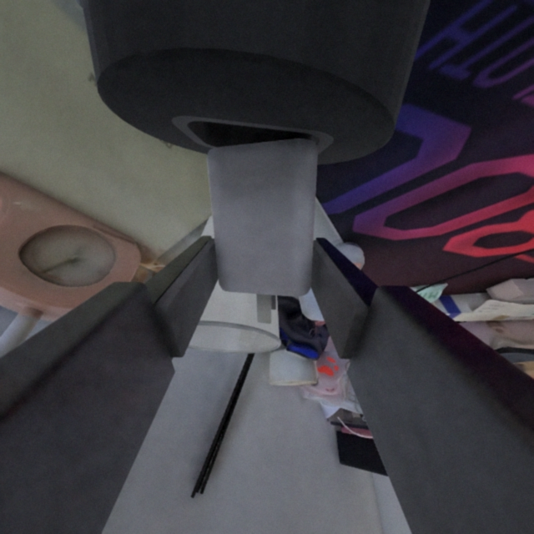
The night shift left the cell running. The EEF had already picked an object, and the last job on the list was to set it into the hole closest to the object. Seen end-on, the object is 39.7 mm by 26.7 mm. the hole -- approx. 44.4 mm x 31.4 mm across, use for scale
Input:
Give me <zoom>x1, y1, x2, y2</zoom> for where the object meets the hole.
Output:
<zoom>110, 80, 380, 350</zoom>
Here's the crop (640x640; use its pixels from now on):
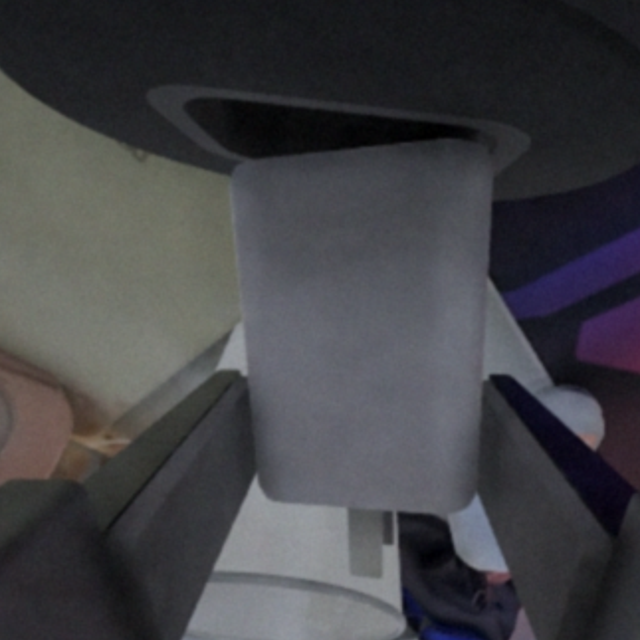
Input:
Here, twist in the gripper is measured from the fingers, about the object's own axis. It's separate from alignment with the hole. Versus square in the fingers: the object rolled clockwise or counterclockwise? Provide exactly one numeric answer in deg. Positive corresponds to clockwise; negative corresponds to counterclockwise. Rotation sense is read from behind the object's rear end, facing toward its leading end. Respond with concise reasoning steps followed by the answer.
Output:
Across its leading end, its midline runs from (256, 182) to (488, 160)
Square in the fingers, that would run from (246, 174) to (484, 169)
So it's rolled about 13° counterclockwise
=> -13
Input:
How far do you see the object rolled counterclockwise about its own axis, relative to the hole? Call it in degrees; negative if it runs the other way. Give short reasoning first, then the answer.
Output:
Across its leading end, its midline runs from (256, 182) to (488, 160)
Matched to the hole, that would run from (246, 173) to (483, 169)
So it's rolled about 13° counterclockwise
=> 13
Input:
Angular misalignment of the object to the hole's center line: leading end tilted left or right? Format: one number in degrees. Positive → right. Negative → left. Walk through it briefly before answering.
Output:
Leading end at (365, 171)
50 mm back along its center line: (371, 465)
If it were straight, that would be at (344, 457)
The difference has a component of 26.8 px right
At about 5.07 px/mm, that's 26.8 / 5.07 = 5.3 mm
Its rear end leans asin(5.3 / 50) = 6° that way, so its leading end points left
=> -6
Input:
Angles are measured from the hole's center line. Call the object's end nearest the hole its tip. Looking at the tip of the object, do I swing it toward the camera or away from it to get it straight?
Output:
Toward
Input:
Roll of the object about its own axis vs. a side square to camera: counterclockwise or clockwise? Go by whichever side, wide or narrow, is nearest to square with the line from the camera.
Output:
Counterclockwise
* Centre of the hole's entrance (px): (346, 147)
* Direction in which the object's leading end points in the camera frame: [-0.02, -0.96, -0.28]
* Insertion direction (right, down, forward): [0.09, -0.93, -0.35]
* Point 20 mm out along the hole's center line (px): (338, 281)
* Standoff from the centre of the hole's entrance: 3.1 mm
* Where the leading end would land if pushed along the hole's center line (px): (367, 149)
